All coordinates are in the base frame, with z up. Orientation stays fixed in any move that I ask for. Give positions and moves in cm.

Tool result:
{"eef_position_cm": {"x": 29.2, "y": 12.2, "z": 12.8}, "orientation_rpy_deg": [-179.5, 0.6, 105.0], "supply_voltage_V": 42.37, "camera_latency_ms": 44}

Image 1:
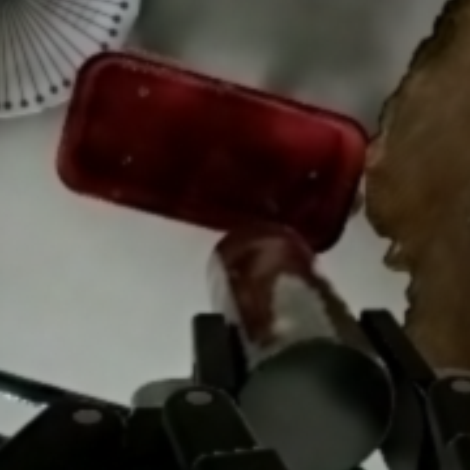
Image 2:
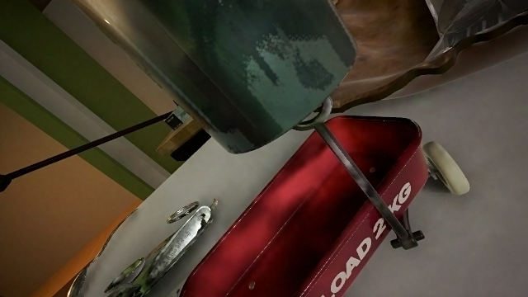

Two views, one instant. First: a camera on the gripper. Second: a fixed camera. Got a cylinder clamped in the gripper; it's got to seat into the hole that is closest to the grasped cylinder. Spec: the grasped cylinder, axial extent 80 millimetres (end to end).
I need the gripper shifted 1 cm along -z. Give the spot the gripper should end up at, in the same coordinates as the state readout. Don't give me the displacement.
{"x": 29.2, "y": 12.2, "z": 11.8}
